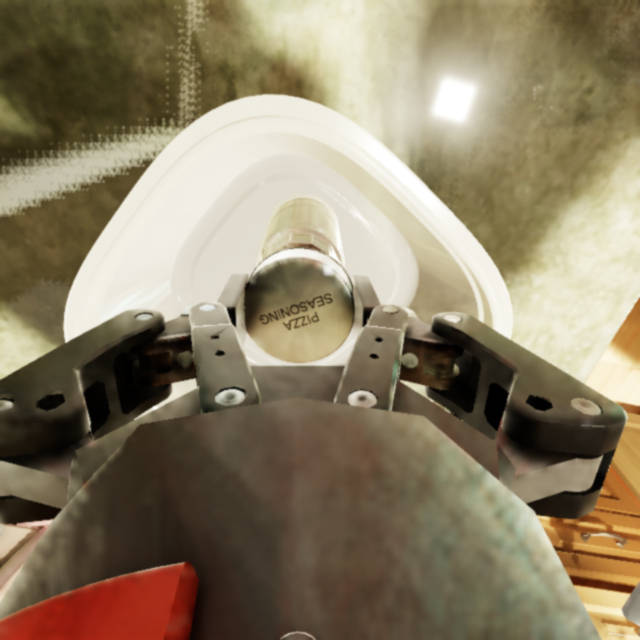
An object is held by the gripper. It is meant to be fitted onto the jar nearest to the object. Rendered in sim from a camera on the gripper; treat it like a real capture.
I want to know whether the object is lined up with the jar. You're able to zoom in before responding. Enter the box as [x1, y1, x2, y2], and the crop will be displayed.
[190, 150, 390, 350]
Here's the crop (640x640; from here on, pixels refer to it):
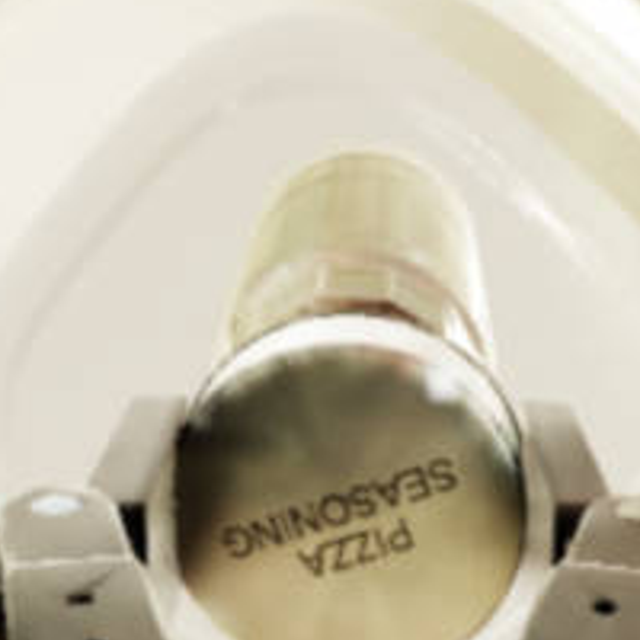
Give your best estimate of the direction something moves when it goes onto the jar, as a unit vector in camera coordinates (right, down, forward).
[-0.01, -0.46, 0.89]
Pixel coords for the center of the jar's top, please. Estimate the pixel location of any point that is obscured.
[349, 418]
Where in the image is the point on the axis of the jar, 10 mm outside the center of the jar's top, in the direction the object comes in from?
[346, 448]
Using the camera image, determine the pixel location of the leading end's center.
[353, 481]
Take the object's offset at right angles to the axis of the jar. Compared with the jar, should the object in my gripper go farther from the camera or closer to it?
It should go closer to the camera.
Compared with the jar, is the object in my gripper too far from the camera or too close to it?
It's too far from the camera.
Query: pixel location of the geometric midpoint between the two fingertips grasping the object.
[347, 468]
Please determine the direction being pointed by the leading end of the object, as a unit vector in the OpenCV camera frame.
[0.02, -0.38, 0.93]
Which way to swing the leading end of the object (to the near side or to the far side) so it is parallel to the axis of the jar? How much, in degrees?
Near side, 5.4°
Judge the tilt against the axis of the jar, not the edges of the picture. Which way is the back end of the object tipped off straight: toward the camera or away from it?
The back end is tipped toward the camera.
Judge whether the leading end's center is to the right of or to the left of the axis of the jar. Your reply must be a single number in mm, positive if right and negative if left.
+1.2
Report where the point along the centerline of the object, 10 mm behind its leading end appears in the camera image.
[347, 508]
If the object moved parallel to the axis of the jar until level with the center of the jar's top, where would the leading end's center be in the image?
[356, 434]
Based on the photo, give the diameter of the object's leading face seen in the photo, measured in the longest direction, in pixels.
350 px
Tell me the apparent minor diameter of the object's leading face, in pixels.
327 px
